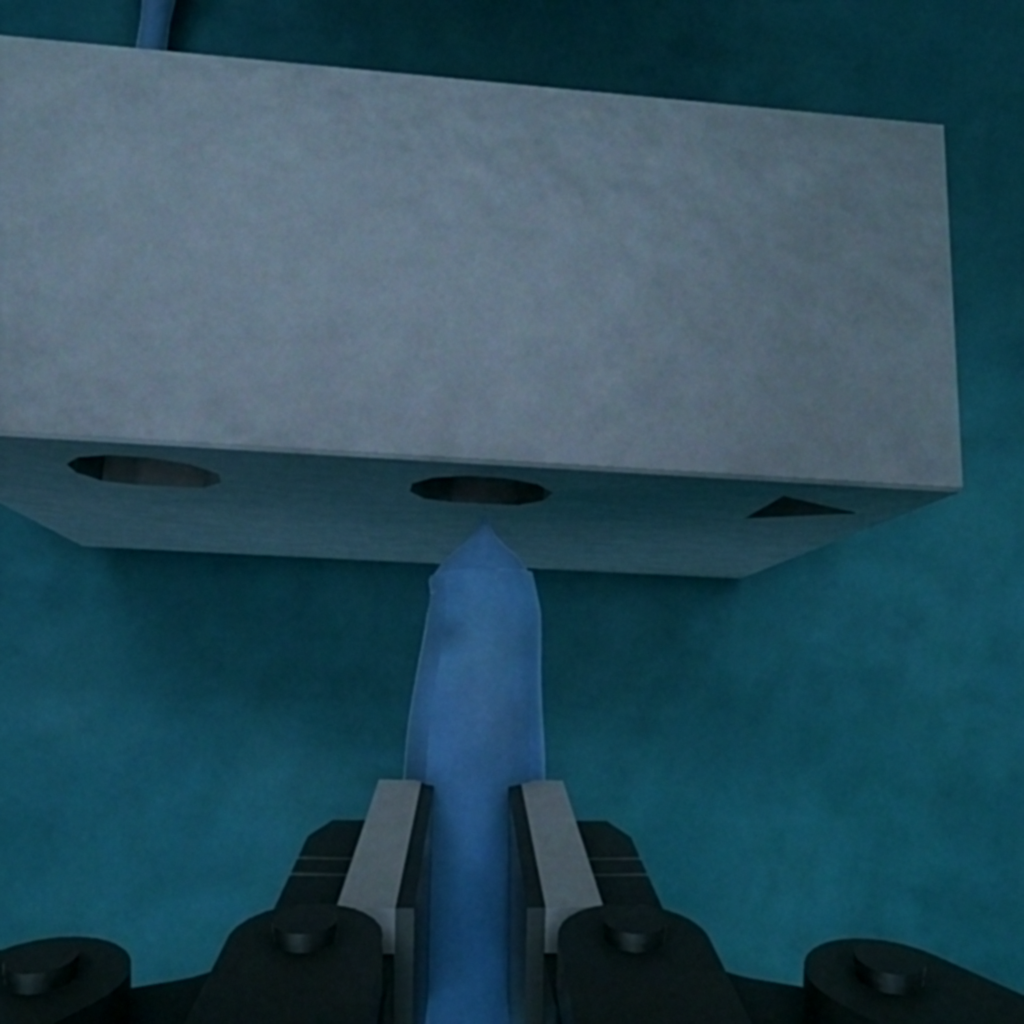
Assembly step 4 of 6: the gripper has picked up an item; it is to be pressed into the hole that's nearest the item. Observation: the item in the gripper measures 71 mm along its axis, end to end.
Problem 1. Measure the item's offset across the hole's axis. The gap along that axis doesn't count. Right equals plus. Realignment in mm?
-0.6 mm
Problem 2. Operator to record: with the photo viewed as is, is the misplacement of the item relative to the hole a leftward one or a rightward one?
Rightward
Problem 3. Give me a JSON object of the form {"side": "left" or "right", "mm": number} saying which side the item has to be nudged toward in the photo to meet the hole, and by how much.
{"side": "left", "mm": 0.6}
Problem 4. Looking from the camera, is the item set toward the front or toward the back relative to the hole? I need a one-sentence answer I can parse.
It is set toward the front.
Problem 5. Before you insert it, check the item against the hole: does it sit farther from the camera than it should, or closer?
Closer
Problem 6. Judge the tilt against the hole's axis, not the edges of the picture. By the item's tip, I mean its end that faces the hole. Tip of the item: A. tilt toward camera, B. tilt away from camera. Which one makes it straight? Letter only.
A
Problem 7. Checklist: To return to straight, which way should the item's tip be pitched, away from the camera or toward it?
The tip should be pitched 3° toward the camera.
